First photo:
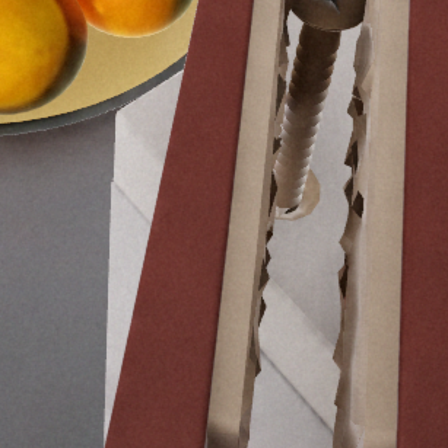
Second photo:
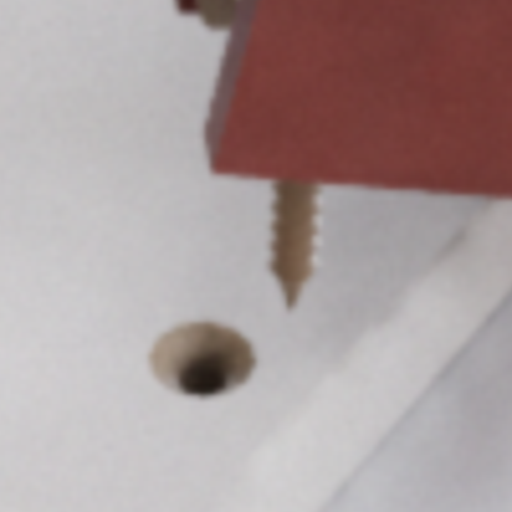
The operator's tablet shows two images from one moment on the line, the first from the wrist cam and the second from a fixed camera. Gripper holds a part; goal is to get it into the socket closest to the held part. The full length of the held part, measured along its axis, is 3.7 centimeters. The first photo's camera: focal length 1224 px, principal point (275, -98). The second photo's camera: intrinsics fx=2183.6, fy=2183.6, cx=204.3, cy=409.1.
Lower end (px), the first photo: (279, 217)
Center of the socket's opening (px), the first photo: (286, 189)
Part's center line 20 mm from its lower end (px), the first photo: (304, 107)
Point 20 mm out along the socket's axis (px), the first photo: (309, 82)
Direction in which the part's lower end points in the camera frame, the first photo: [-0.11, 0.69, 0.72]
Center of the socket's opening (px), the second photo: (202, 359)
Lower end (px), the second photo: (290, 313)
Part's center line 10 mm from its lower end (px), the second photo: (295, 207)
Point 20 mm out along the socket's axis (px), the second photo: (203, 145)
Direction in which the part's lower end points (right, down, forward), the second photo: [-0.01, 0.68, 0.73]
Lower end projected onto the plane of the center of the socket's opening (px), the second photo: (288, 357)
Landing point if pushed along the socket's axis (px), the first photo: (274, 238)
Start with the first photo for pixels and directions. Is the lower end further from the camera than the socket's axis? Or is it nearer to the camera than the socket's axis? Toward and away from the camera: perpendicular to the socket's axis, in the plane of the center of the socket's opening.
Nearer
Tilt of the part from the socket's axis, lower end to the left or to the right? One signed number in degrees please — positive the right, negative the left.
0
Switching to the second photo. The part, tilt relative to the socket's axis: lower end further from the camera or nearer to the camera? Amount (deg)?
0°
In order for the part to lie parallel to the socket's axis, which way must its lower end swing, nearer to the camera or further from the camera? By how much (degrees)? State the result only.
0°
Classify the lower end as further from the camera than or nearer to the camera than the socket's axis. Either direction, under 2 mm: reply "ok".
ok
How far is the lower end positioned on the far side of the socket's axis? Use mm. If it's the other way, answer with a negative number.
0
